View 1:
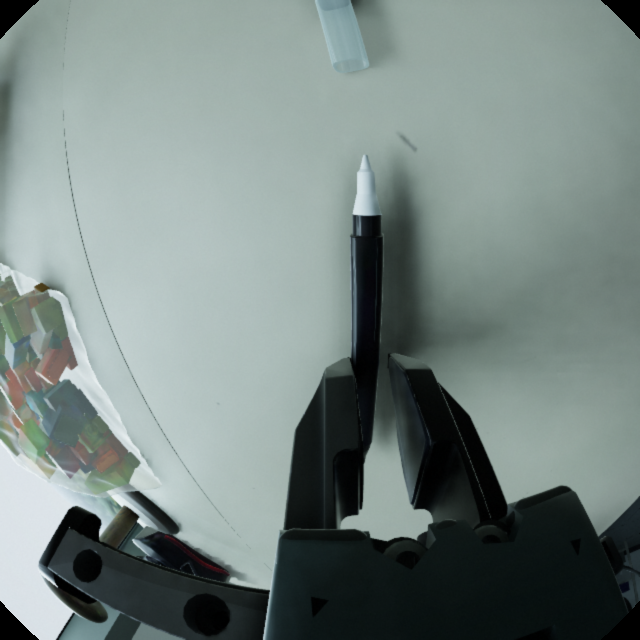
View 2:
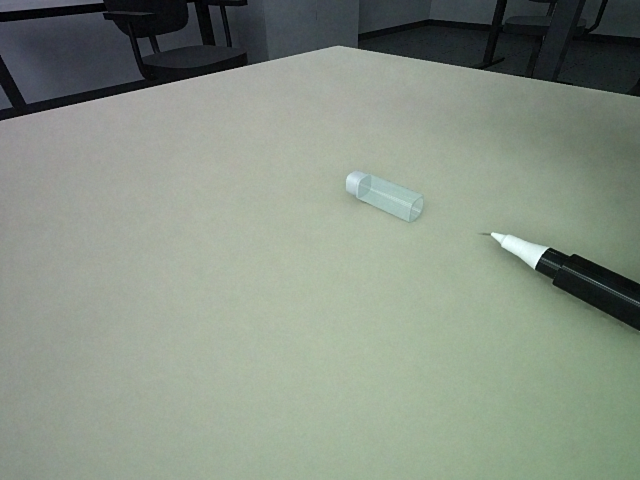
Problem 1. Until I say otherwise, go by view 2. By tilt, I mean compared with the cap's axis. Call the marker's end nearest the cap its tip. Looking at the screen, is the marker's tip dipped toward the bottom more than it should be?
No
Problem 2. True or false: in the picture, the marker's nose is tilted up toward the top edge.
True
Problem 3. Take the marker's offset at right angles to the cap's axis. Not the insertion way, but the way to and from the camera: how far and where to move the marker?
3.2 mm farther from the camera
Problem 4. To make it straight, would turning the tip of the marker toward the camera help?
Yes
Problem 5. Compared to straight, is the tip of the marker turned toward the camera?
No
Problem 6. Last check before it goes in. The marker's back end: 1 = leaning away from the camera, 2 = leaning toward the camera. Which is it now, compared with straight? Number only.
2
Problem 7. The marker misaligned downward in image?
No
